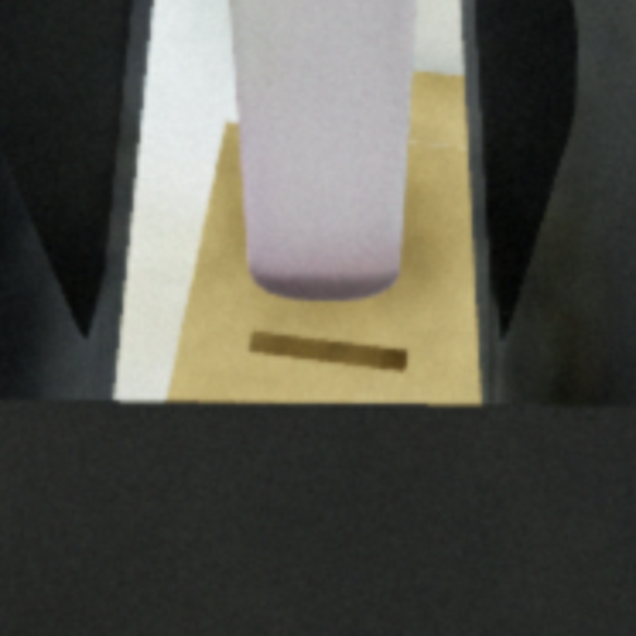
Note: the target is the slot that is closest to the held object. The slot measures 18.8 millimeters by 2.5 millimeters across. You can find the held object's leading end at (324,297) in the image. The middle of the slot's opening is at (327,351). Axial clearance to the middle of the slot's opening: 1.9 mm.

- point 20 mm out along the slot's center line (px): (311,293)
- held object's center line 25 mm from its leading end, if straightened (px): (303,218)
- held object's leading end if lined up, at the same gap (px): (326,346)
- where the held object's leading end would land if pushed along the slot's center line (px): (326,302)
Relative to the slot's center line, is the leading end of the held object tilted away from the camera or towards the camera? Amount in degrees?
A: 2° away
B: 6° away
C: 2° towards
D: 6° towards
D
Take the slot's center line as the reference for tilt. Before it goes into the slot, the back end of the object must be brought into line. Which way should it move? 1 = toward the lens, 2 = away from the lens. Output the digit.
1
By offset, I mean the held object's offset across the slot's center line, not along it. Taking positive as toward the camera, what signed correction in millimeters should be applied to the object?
+5.6 mm
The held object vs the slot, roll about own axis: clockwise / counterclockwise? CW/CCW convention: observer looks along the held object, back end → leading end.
counterclockwise
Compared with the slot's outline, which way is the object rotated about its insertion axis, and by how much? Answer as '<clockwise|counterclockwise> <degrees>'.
counterclockwise 8
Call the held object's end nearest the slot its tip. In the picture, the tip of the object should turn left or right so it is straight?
right
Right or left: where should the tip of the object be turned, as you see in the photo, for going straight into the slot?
right
